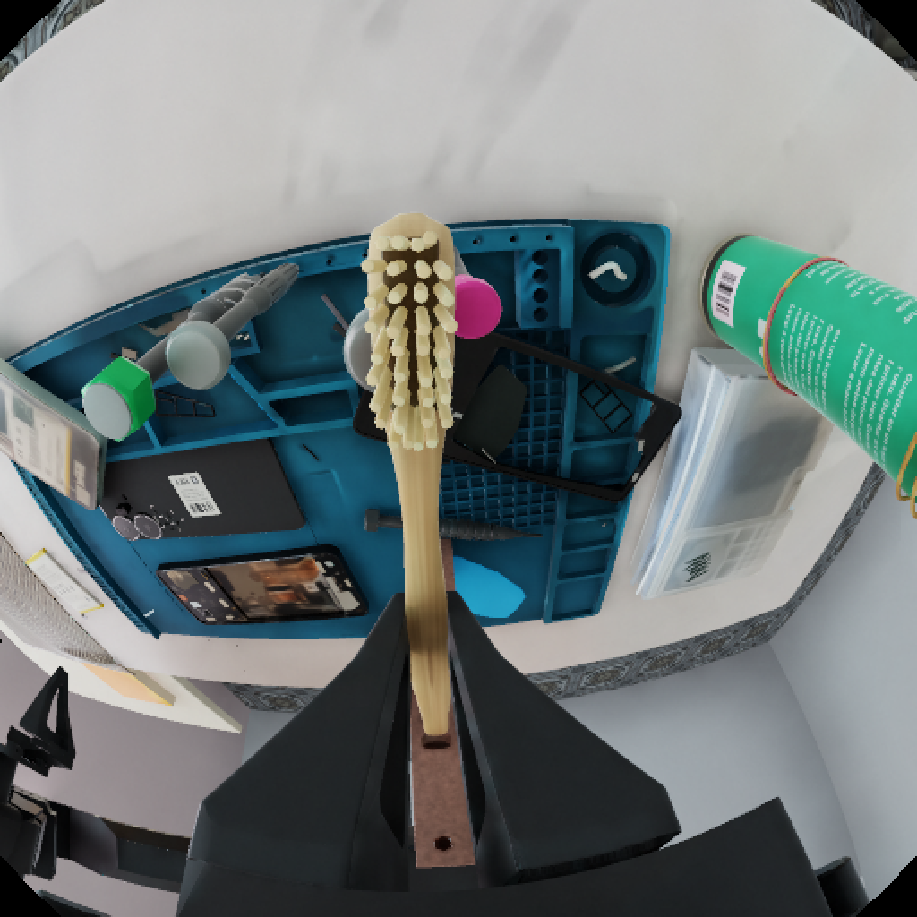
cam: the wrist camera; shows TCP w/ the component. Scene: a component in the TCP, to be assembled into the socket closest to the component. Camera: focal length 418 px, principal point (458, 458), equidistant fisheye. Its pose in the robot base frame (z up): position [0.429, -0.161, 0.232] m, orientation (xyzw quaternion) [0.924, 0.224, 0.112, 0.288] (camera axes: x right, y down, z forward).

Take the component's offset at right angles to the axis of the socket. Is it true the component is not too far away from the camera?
No
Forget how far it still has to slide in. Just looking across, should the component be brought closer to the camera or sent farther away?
closer
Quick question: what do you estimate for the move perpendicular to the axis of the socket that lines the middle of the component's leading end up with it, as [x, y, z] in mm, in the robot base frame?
[-0.2, -0.1, 2.9]
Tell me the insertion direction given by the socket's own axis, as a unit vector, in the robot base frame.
[0.45, -0.89, 0.00]
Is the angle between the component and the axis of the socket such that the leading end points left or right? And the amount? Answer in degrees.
Right, 0.6 degrees
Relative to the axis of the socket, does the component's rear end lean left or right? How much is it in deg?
Left, 0.6 degrees
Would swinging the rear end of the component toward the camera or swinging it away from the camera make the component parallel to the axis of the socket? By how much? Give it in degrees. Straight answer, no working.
Away, 0.3 degrees
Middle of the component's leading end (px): (436, 732)
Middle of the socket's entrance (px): (436, 740)
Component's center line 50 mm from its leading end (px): (433, 692)
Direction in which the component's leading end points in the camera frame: [-0.02, 0.81, 0.59]
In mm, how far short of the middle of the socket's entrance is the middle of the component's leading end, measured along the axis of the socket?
Can't tell exactly at this size: probably 0 to 15 mm. A closer look would help.
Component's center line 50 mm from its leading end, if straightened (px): (434, 691)
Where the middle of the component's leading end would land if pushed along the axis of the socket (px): (436, 735)
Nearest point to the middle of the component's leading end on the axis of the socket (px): (436, 738)
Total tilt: 0.7 degrees
